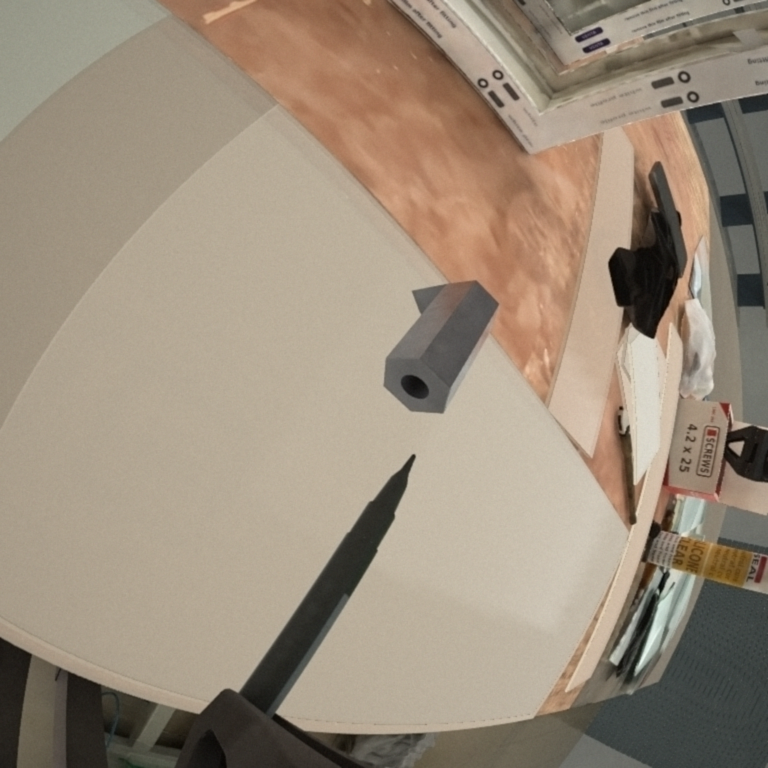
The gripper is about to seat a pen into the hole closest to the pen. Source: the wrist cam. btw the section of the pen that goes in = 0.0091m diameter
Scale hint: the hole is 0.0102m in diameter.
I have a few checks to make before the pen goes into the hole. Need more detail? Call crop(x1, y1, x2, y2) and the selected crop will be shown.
crop(270, 300, 530, 560)
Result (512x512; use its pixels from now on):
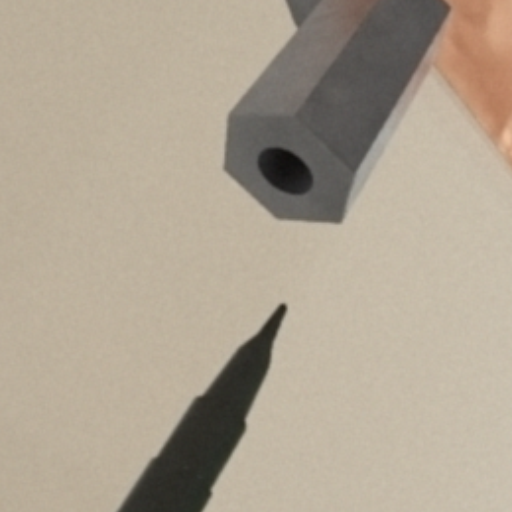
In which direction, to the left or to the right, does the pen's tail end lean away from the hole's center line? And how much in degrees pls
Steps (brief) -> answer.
Leading end at (285, 302)
30 mm back along its center line: (195, 453)
If it were straight, that would be at (190, 453)
The difference has a component of 3.6 px to the right
At about 6.98 px/mm, that's 3.6 / 6.98 = 0.5 mm
Its tail end leans asin(0.5 / 30) = 1° that way, so its leading end points to the left
Answer: right, 1°
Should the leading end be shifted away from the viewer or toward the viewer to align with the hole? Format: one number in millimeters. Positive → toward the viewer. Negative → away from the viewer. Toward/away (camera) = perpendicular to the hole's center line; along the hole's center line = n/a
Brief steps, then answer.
Leading end at (285, 302), hole at (284, 171)
Gap along the axis ≈ 15.1 mm
Pushed straight in, it lands at (325, 238)
Its miss has a component of 34.2 px away from the viewer
Scale that way ≈ 3.63 px/mm
Offset = 34.2 / 3.63 = 9.4 mm
Answer: +9.4
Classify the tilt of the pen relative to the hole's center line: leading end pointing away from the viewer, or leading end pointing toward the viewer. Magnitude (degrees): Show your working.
Leading end at (285, 302)
30 mm back along its center line: (195, 453)
If it were straight, that would be at (190, 453)
The difference has a component of 2.8 px toward the viewer
At about 2.15 px/mm, that's 2.8 / 2.15 = 1.3 mm
Its tail end leans asin(1.3 / 30) = 2° that way, so its leading end points away from the viewer
Answer: away, 2°
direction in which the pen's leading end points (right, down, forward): [0.47, -0.62, 0.63]
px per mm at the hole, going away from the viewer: 3.8
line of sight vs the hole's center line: 51°
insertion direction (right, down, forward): [0.49, -0.64, 0.59]
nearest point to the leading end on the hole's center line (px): (240, 235)
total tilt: 3°
